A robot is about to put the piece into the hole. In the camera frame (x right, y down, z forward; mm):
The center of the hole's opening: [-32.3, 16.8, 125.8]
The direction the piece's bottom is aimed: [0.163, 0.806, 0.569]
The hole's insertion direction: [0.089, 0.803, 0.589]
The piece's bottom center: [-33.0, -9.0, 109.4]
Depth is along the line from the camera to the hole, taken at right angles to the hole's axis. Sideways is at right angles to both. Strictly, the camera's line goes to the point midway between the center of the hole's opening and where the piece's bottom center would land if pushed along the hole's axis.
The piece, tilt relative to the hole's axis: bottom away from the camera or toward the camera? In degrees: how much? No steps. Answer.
Toward, 2.6 degrees
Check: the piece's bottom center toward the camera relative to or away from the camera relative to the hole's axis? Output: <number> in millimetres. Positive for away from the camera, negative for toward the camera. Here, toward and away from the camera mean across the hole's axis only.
+1.1
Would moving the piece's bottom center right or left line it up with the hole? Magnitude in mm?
Left, 2.6 mm
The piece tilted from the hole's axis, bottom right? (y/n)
Yes
